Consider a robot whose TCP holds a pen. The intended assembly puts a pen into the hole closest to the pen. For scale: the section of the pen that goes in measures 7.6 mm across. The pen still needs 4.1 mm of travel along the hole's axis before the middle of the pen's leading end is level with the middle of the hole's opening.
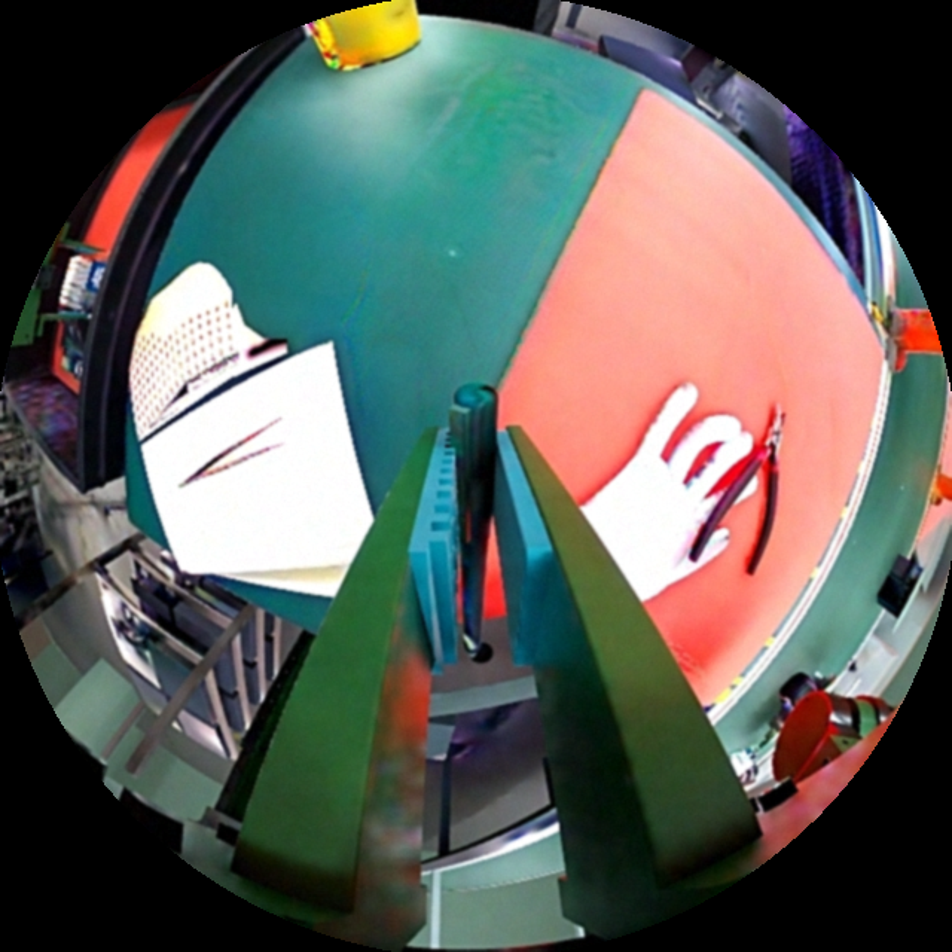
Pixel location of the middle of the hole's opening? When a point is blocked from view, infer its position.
(480, 652)
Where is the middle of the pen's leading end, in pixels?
(472, 656)
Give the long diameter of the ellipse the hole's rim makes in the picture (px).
25 px
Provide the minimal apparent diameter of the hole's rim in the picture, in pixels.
21 px
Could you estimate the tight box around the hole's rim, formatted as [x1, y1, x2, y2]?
[468, 642, 493, 663]
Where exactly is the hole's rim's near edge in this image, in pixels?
(481, 663)
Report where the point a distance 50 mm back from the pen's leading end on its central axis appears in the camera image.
(472, 615)
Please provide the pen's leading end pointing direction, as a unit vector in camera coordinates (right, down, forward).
[-0.01, 0.76, 0.65]
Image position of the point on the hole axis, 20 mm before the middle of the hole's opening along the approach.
(481, 634)
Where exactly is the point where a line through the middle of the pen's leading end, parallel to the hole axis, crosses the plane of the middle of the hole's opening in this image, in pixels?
(472, 659)
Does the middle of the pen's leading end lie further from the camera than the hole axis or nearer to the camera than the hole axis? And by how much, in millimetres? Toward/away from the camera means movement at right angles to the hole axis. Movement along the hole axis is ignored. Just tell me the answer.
Nearer, 4.1 mm
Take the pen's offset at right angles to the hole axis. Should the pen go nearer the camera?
No
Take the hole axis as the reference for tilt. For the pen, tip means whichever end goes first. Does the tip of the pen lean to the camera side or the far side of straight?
It leans to the far side, by 7.3°.
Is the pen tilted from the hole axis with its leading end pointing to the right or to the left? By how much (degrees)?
Left, 1.0 degrees
